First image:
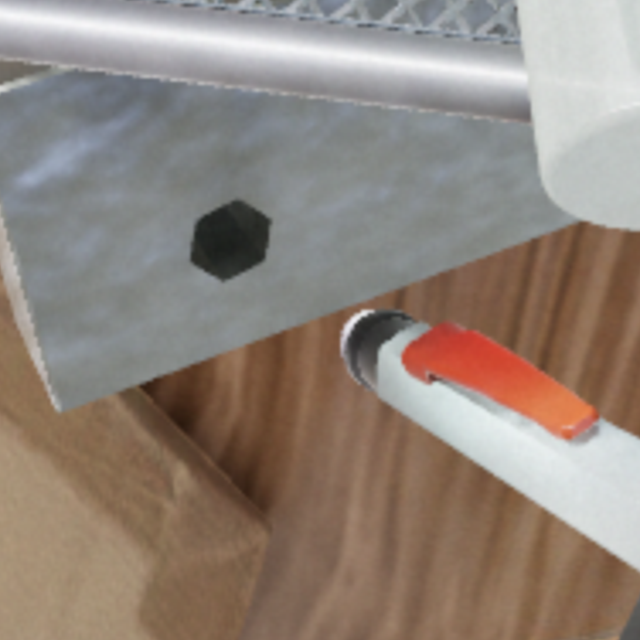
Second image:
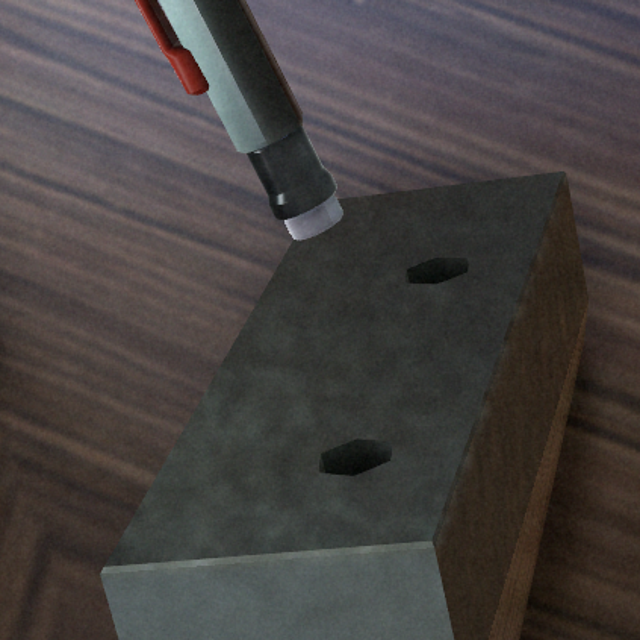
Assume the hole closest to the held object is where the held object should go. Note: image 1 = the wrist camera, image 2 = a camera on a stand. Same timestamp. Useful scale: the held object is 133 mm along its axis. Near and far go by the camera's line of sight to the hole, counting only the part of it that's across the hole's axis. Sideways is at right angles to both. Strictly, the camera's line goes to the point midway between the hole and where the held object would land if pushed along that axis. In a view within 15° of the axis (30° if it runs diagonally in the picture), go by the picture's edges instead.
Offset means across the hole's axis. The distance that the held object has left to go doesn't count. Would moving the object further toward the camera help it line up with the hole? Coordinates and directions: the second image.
Yes
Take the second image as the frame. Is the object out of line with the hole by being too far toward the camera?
No
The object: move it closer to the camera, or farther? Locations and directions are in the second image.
Closer
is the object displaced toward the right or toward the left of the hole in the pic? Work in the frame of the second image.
toward the right
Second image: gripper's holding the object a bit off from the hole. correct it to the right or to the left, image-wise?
to the left
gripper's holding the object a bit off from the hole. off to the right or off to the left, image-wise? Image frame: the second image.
to the right
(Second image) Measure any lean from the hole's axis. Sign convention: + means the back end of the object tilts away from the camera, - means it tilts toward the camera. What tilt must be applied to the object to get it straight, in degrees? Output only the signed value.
-8
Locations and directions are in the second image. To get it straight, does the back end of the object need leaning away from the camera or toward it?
Toward the camera
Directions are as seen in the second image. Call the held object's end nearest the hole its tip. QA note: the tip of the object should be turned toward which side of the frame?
Left
